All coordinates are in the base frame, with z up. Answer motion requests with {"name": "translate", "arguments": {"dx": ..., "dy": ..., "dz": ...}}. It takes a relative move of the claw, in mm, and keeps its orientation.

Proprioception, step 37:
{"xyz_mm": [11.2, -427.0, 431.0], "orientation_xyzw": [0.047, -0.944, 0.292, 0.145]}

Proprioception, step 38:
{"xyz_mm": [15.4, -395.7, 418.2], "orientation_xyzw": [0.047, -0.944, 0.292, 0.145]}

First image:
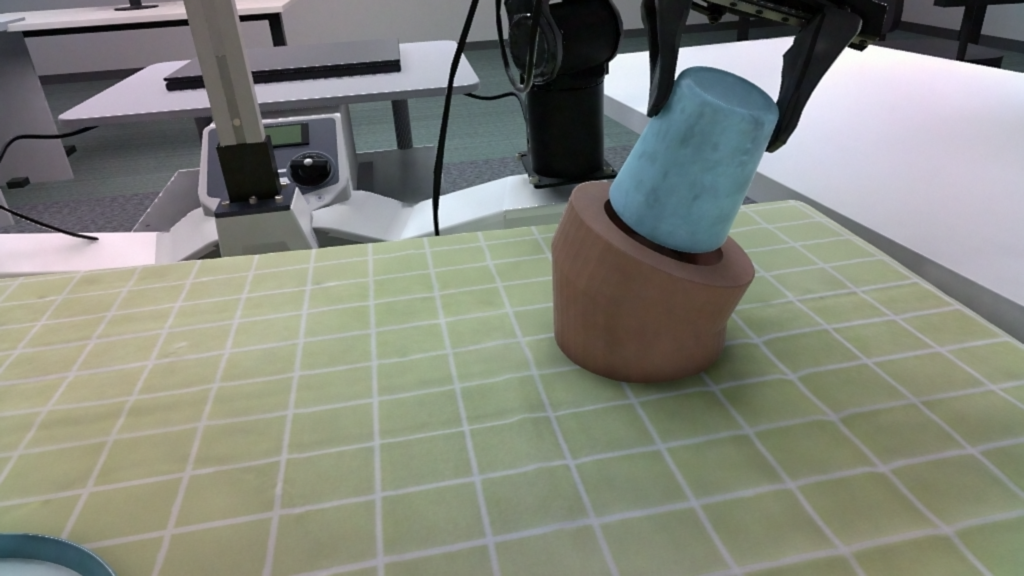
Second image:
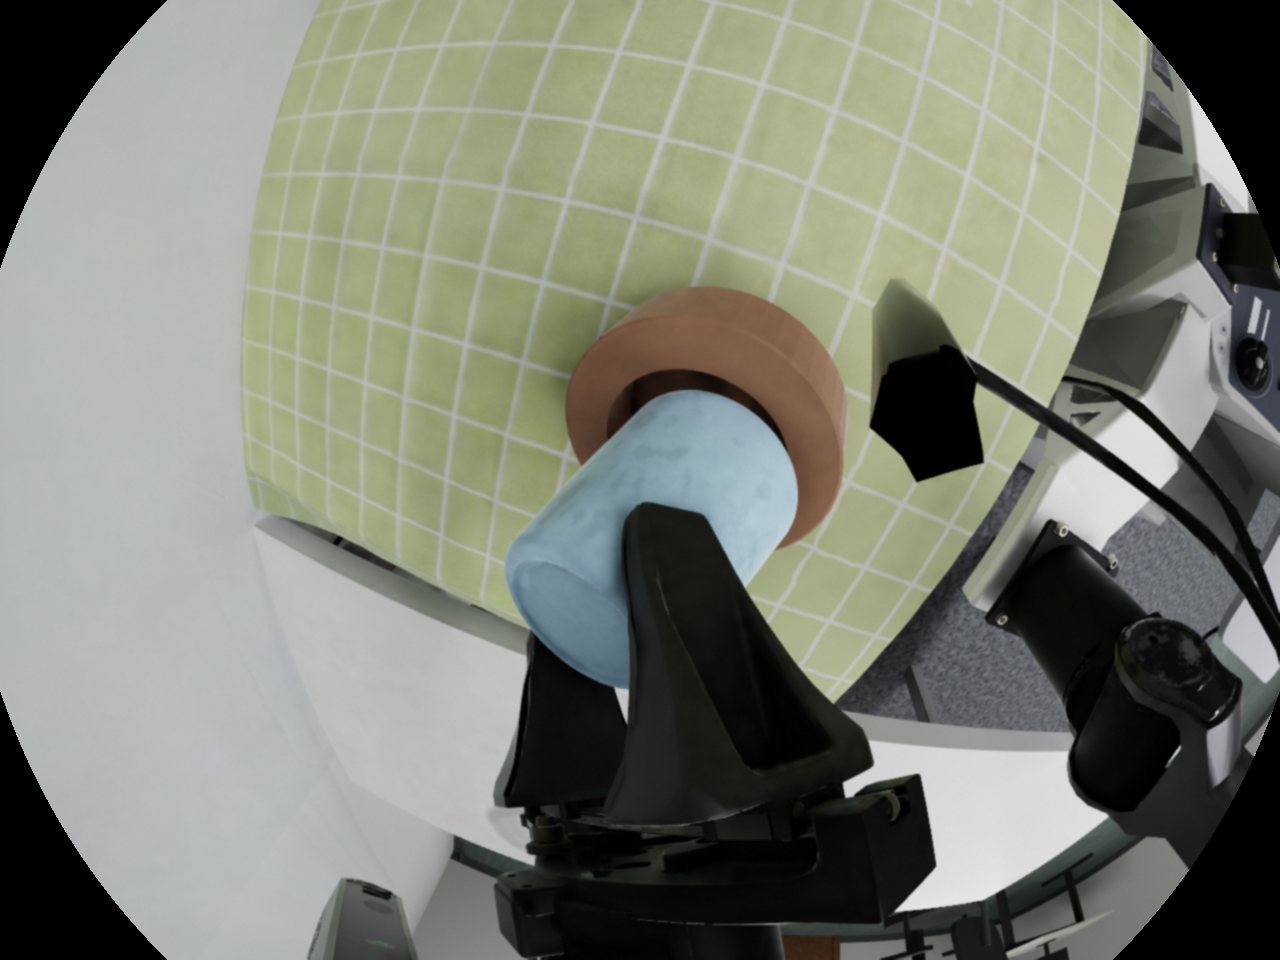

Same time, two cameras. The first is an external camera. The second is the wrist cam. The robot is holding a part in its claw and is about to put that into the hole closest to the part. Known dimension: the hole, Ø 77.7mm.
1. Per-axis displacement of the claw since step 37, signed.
[4.2, 31.3, -12.8]
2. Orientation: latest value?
[0.047, -0.944, 0.292, 0.145]
